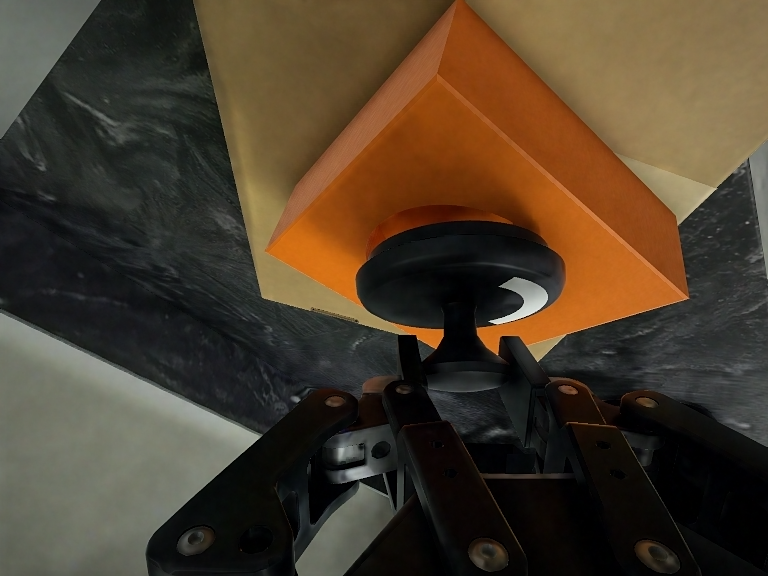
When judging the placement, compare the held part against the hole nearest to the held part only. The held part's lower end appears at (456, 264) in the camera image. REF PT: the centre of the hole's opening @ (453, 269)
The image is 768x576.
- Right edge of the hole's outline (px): (545, 285)
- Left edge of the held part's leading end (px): (367, 266)
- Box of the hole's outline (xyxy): [366, 205, 548, 317]
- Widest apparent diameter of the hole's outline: 185 px
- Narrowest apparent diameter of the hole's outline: 110 px
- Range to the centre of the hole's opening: 19.6 cm
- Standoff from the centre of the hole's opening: 10.6 mm
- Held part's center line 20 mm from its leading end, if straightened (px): (448, 308)
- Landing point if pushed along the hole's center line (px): (459, 242)
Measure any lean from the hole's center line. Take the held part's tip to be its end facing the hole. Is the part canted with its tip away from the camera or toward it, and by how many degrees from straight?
Tip toward the camera, 13°
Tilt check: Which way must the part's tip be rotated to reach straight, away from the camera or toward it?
The tip must be rotated 13° away from the camera.
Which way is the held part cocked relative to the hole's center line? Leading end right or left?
Left
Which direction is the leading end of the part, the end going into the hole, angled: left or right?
left
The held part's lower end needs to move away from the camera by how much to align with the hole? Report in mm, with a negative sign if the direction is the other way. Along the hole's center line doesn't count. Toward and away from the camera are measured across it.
+18.1
